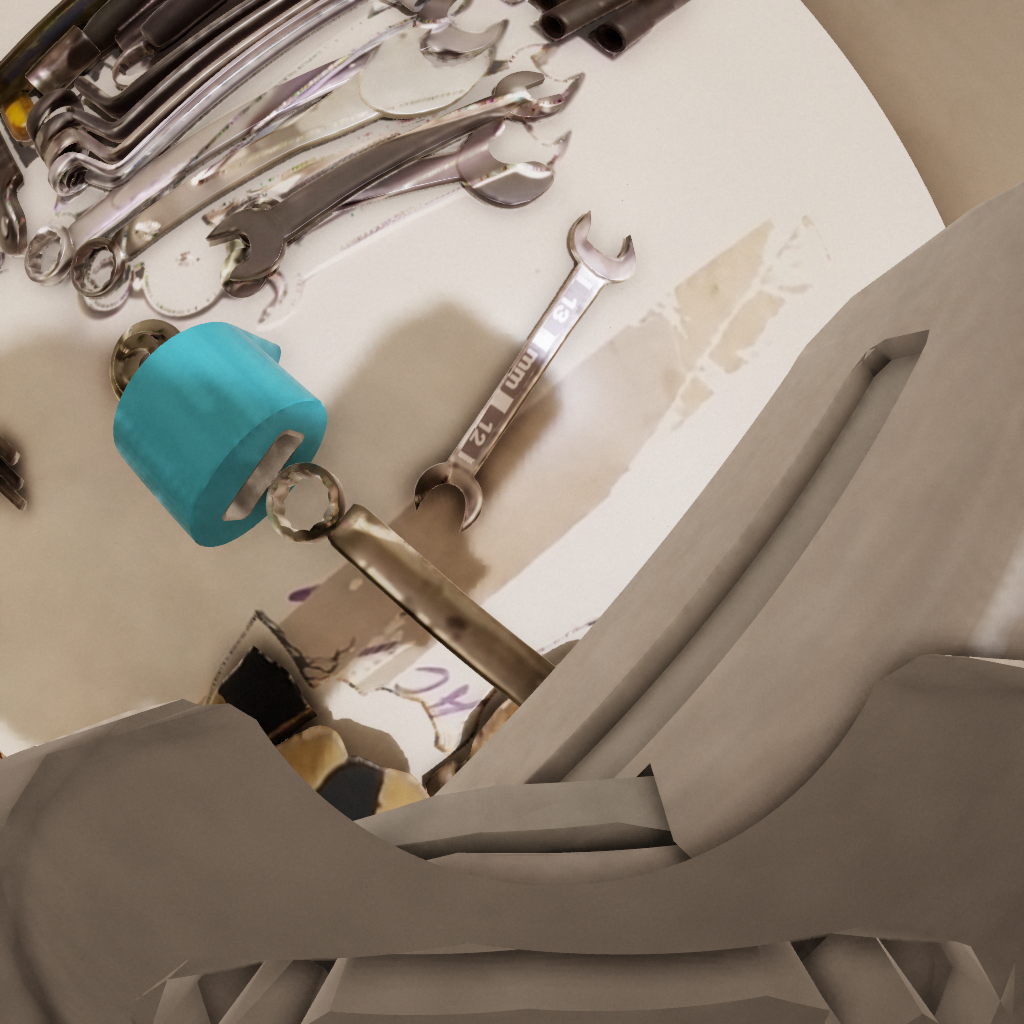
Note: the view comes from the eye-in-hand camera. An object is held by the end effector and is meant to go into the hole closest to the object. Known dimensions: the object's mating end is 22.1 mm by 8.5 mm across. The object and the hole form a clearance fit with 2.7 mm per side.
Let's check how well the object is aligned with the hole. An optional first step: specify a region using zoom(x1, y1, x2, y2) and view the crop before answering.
zoom(210, 340, 570, 700)
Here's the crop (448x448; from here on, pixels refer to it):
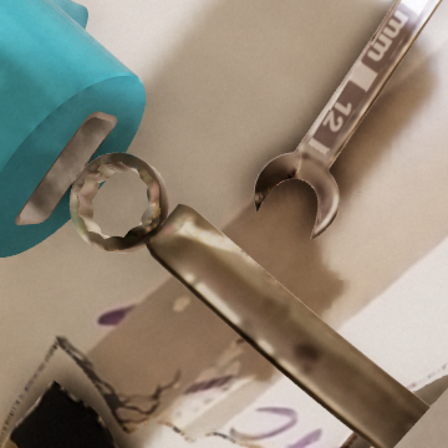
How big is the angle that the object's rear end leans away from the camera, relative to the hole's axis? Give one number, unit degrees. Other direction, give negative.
-5
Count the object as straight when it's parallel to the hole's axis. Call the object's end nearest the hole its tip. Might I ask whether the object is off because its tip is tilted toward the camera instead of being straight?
No
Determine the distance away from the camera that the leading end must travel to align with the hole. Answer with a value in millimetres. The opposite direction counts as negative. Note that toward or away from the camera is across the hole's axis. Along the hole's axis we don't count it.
-8.9
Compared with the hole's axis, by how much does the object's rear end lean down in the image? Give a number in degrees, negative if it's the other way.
0
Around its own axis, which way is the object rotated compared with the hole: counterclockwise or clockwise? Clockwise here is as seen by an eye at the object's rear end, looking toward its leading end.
Clockwise
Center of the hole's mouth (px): (66, 170)
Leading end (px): (85, 173)
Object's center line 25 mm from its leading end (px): (162, 243)
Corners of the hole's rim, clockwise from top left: (89, 115), (116, 123), (46, 218), (15, 220)
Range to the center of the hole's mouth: 14.3 cm
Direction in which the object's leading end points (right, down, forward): [-0.78, -0.62, 0.06]
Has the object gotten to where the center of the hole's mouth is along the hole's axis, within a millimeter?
Yes
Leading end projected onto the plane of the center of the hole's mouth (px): (84, 171)
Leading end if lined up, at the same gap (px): (67, 171)
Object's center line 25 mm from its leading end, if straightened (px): (163, 245)
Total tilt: 5°
